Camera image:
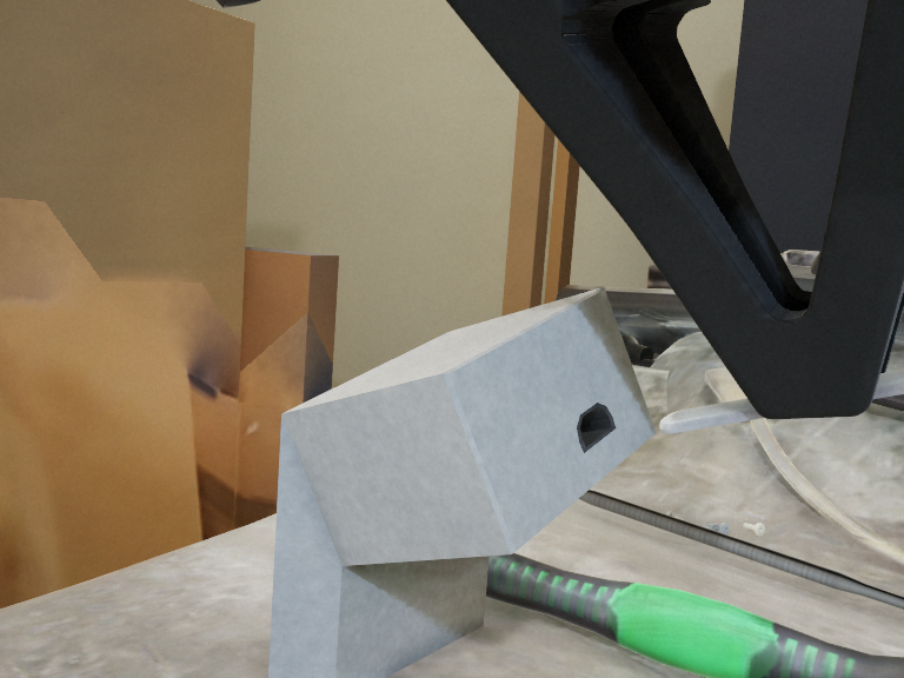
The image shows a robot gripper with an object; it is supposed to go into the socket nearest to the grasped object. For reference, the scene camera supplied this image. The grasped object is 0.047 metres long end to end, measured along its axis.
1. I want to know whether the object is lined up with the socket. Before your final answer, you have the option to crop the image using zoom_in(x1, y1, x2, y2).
zoom_in(540, 290, 820, 570)
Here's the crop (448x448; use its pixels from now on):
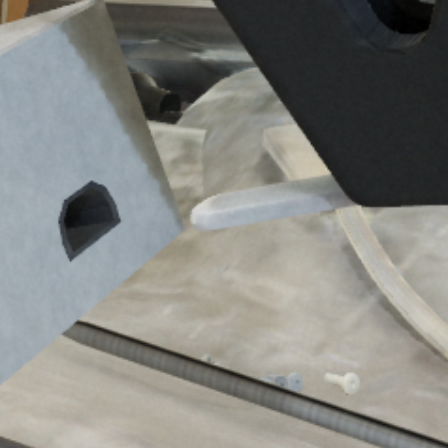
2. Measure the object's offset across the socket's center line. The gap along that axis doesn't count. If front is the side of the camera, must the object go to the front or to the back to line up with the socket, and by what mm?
To the front, 2.1 mm.
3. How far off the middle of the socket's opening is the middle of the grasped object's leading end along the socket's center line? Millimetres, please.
10.6 mm
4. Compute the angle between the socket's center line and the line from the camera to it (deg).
55
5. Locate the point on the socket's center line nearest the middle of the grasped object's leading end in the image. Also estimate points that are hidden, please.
(176, 200)
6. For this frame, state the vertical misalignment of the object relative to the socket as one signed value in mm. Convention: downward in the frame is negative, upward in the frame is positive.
-1.6 mm
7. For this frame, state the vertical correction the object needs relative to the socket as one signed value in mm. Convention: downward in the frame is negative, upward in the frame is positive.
+1.6 mm
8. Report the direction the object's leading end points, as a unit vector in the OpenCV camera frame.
[-0.78, 0.21, 0.58]
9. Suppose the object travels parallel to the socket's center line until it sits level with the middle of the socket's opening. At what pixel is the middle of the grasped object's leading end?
(101, 229)
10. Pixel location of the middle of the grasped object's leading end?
(191, 214)
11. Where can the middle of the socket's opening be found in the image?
(87, 215)
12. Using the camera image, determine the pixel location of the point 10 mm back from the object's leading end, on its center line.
(288, 196)
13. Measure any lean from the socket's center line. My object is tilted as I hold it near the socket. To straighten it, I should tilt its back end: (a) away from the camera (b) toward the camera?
b
